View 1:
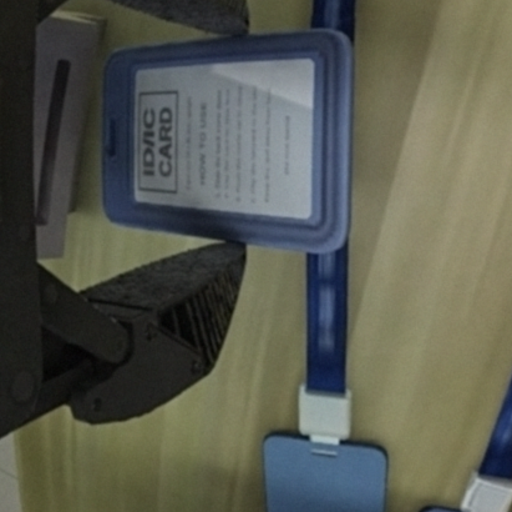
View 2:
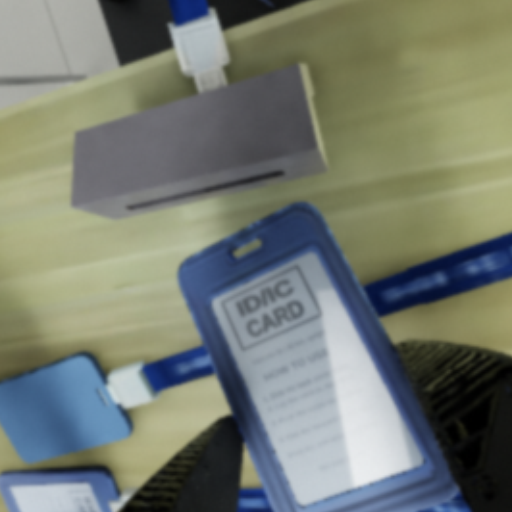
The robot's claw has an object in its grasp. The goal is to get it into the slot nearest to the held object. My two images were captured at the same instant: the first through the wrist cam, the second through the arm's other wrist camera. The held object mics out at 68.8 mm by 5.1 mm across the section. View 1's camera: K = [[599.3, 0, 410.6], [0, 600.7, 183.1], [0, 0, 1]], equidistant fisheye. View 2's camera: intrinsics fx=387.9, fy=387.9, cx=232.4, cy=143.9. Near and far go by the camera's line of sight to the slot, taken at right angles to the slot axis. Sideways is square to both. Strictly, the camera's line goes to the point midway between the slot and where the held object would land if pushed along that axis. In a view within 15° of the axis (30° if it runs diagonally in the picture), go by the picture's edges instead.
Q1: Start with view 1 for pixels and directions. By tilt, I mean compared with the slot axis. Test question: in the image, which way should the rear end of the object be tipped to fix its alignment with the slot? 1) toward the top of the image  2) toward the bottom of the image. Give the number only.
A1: 2

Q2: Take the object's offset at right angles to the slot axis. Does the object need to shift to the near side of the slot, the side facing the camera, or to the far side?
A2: near

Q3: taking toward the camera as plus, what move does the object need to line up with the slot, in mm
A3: +10.8 mm

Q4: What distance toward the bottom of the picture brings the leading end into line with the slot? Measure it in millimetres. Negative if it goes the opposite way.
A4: 15.6

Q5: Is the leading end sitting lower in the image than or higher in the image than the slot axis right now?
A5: Higher

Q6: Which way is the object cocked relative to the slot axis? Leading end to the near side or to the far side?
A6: Near side
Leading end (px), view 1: (104, 136)
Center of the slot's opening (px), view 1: (50, 145)
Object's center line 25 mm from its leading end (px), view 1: (146, 137)
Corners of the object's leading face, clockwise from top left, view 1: (102, 60), (111, 61), (110, 211), (101, 213)
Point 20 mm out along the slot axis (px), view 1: (68, 159)
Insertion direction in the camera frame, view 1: [-0.79, -0.33, 0.52]
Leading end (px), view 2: (238, 231)
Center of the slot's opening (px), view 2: (201, 191)
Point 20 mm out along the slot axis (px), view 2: (205, 240)
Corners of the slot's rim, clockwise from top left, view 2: (123, 207), (282, 169), (286, 174), (131, 210)
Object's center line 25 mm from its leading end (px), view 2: (265, 287)
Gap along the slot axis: 15.2 mm
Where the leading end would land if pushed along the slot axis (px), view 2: (234, 196)
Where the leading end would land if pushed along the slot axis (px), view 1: (89, 127)
